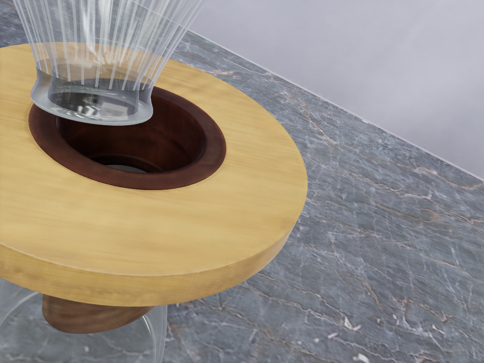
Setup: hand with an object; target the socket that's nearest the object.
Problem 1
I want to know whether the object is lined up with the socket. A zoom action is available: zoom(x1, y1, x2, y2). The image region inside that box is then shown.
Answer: zoom(0, 0, 290, 290)
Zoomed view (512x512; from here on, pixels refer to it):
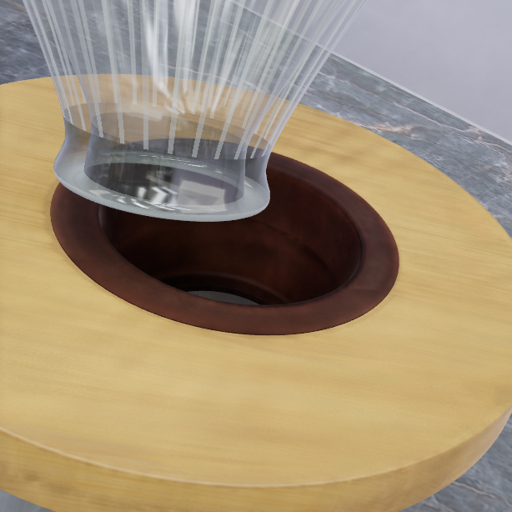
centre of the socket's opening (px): [237, 222]
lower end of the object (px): [165, 188]
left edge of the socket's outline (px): [101, 198]
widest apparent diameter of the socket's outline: 264 px
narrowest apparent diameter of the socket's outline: 138 px
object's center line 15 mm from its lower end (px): [175, 97]
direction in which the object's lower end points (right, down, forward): [-0.23, 0.90, 0.38]
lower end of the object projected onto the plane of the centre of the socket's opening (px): [161, 230]

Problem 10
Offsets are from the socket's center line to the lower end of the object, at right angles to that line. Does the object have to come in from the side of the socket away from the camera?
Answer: No

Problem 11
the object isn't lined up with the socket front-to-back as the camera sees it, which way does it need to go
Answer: back, away from the camera

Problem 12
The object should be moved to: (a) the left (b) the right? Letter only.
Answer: b

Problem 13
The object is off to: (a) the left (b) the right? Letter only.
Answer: a

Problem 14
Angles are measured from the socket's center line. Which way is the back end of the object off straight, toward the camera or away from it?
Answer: Away from the camera, by 15°.

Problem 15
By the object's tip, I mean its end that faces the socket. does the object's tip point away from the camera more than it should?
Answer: no

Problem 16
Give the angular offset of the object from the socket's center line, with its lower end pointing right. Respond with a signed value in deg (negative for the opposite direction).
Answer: 1
